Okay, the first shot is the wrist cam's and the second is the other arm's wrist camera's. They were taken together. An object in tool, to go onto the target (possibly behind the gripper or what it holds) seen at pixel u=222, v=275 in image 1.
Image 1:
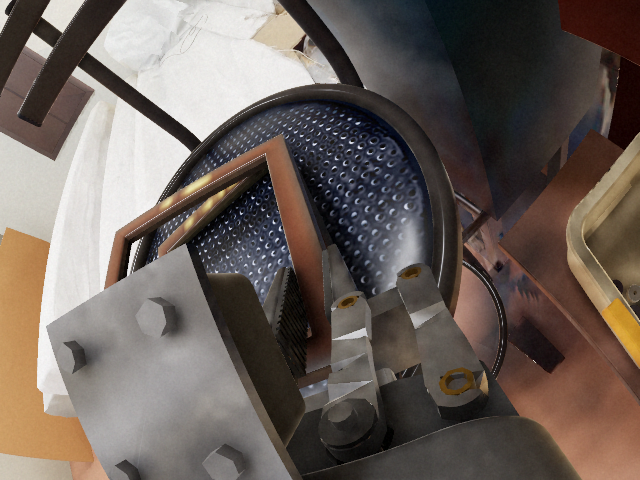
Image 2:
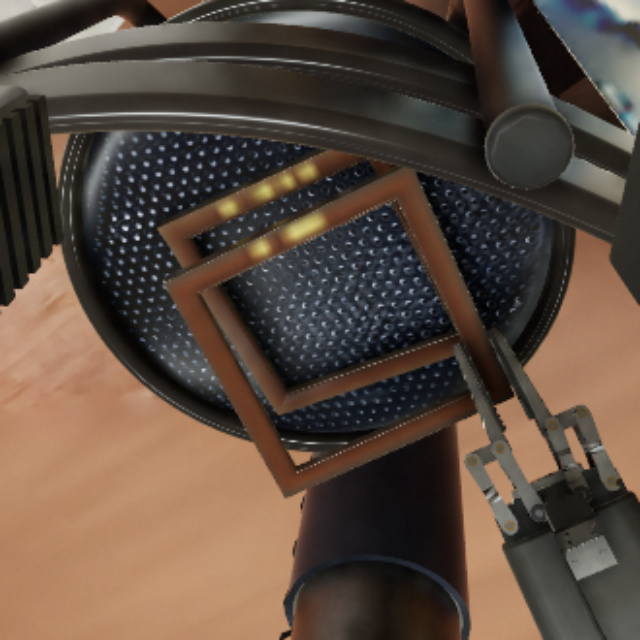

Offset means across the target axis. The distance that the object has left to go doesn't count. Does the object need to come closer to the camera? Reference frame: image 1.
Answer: No.
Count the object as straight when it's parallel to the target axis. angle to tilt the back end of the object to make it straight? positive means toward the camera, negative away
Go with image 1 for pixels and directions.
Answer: -6°
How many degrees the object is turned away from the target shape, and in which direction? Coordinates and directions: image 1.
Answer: 2° clockwise
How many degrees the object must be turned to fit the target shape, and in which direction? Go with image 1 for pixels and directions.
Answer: 2° counterclockwise
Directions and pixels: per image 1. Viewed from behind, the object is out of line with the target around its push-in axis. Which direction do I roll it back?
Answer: Counterclockwise
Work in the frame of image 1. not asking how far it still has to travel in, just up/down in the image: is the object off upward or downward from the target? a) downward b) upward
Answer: a
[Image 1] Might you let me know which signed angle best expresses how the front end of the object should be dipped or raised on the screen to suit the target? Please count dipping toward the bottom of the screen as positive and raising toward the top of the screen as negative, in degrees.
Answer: -14°
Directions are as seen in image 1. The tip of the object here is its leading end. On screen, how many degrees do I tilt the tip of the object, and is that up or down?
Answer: 14°, up
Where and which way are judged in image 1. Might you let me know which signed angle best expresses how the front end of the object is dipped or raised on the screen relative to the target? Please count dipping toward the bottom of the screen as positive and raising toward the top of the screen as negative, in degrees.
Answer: +14°
